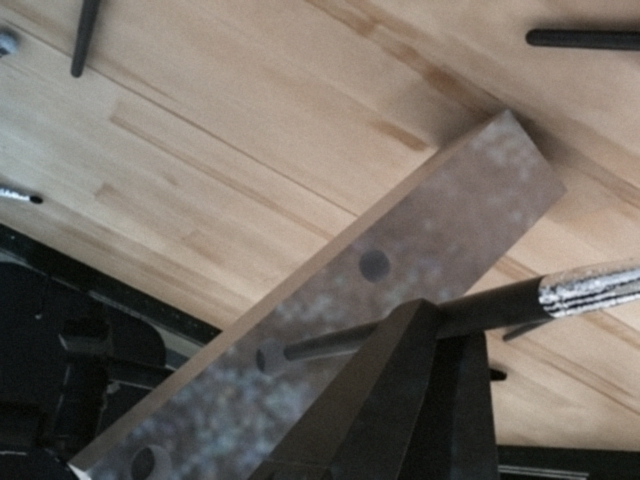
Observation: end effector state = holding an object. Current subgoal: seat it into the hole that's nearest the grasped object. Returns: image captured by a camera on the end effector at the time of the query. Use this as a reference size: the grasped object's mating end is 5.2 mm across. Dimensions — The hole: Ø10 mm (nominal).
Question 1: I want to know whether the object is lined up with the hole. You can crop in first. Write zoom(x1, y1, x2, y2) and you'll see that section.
zoom(230, 300, 370, 440)
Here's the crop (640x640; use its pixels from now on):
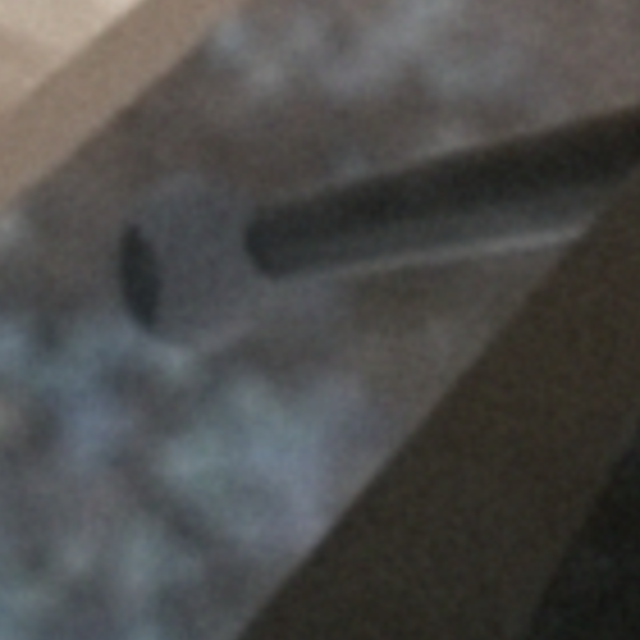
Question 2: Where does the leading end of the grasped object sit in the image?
(269,242)
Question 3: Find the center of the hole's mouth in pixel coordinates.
(196,262)
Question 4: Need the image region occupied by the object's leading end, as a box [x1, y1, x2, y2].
[234, 205, 304, 280]
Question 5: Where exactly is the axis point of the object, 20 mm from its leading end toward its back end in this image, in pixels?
(402,213)
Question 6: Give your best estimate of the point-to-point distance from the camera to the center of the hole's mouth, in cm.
20.2 cm
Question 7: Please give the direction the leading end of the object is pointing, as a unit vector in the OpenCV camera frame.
[-0.39, 0.21, 0.90]
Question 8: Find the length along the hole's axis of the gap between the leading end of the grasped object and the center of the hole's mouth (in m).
0.001
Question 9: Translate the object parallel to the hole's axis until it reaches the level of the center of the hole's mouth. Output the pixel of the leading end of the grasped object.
(263,244)
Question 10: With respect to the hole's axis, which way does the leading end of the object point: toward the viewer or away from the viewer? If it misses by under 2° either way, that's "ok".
ok
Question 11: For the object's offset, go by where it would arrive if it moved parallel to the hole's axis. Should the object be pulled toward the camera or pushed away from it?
pulled
